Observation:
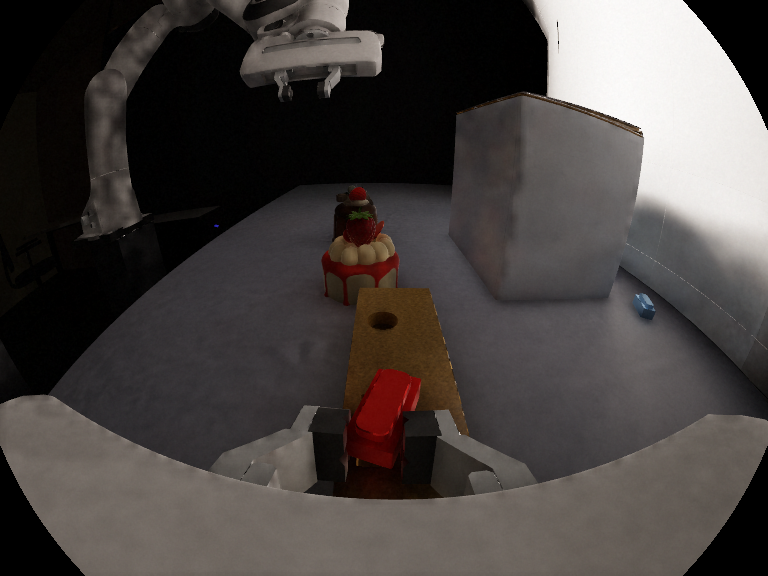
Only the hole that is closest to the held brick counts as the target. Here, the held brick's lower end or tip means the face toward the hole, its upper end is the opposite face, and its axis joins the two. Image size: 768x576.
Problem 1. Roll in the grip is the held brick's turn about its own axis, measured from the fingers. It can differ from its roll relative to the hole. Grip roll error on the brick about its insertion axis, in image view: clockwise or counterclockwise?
clockwise
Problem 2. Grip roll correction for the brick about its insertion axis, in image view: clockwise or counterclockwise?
counterclockwise
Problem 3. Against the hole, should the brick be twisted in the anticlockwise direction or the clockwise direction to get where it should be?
anticlockwise
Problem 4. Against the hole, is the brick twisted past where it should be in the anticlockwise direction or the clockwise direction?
clockwise
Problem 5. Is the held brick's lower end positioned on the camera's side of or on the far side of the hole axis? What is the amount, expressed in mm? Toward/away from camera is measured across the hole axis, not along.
3.9 mm to the camera's side
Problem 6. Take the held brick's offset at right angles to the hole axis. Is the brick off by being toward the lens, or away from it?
Toward the lens, 3.9 mm.
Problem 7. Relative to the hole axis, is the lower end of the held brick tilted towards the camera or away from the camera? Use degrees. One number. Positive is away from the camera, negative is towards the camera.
1
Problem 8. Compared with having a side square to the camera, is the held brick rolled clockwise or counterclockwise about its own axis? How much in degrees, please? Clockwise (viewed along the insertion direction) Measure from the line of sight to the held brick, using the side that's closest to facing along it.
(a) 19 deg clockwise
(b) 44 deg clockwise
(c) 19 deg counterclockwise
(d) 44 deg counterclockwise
a
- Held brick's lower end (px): (384, 423)
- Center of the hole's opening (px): (382, 427)
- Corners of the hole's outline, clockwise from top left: (360, 394), (404, 394), (409, 466), (356, 466)
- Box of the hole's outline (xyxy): [356, 394, 409, 466]
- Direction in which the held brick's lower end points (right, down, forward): [-0.01, 0.88, 0.48]
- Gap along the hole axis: 8.2 mm
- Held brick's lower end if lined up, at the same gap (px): (382, 414)
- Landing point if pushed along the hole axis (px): (384, 436)
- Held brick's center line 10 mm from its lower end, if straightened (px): (385, 406)
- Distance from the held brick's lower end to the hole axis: 3.9 mm
